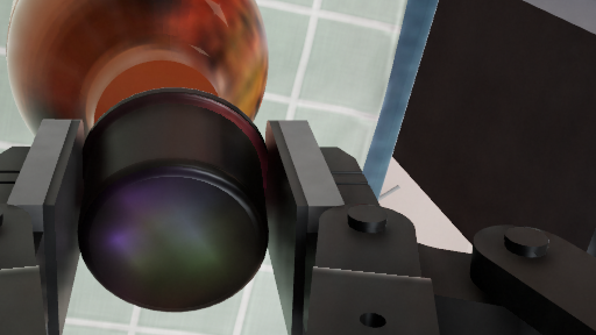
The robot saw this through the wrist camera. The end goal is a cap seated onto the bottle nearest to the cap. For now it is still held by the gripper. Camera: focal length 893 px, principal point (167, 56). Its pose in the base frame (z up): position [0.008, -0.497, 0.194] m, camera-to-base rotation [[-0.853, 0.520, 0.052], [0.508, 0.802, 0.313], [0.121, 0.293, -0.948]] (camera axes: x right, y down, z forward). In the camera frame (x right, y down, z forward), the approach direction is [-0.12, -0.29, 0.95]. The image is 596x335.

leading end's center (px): (175, 168)
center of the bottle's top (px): (159, 122)
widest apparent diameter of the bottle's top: 130 px
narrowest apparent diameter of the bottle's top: 120 px
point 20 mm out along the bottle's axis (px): (171, 162)
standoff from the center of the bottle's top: 22.1 mm
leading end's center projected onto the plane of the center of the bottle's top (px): (160, 123)
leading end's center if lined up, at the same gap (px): (173, 167)
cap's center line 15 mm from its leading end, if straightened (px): (186, 206)
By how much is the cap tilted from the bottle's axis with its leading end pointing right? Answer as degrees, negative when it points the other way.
10.9
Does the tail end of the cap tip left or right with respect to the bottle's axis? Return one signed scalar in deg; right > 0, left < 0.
-10.9
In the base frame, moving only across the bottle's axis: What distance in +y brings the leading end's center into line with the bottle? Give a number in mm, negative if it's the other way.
-0.3
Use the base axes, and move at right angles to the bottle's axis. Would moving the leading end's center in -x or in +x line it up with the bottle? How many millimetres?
0.2 mm +x
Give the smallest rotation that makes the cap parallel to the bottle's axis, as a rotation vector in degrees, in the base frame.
[5, -13, 0]
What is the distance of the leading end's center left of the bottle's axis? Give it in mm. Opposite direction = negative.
-0.3
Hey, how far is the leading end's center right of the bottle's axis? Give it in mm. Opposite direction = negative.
0.3
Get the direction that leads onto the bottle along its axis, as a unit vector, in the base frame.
[0.00, 0.00, -1.00]
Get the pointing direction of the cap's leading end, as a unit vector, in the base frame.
[-0.22, -0.08, -0.97]
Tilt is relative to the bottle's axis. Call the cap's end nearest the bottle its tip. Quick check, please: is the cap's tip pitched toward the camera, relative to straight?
Yes
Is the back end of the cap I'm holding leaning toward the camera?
No.
